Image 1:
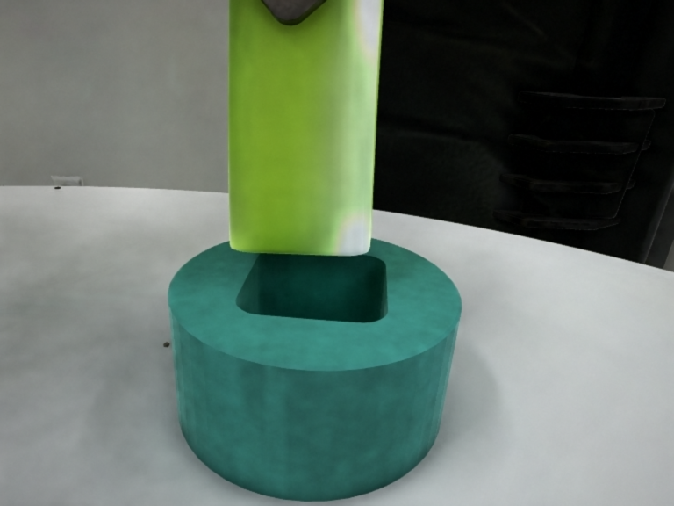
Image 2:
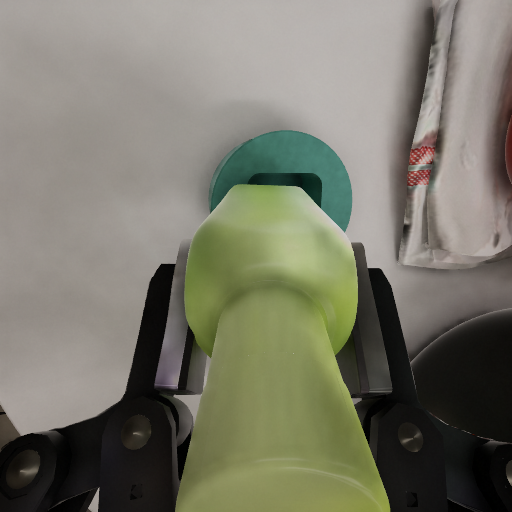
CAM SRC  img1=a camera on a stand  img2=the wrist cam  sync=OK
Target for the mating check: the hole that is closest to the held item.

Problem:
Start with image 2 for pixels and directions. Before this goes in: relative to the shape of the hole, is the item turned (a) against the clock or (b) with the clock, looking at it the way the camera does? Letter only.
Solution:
b

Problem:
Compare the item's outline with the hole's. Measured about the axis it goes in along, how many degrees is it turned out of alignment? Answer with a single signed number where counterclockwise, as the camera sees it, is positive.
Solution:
-2 degrees

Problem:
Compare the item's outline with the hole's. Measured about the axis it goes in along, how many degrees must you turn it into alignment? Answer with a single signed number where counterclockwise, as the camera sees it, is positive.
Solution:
+2 degrees

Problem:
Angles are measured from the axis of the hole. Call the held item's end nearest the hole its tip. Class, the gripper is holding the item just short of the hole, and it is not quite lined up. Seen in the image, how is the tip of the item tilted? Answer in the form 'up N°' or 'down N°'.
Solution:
up 3°

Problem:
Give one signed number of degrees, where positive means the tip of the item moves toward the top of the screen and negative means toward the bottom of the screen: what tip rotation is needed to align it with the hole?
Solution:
-3

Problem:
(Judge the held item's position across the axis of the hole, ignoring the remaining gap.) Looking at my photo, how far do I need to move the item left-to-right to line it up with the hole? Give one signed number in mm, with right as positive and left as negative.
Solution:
+11.4 mm

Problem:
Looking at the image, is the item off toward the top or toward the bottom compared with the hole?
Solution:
It's off toward the bottom of the image.

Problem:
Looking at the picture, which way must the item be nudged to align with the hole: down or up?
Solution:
Up

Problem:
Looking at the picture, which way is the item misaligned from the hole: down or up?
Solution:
Down

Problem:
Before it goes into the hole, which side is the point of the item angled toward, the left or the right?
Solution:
It's angled toward the right.
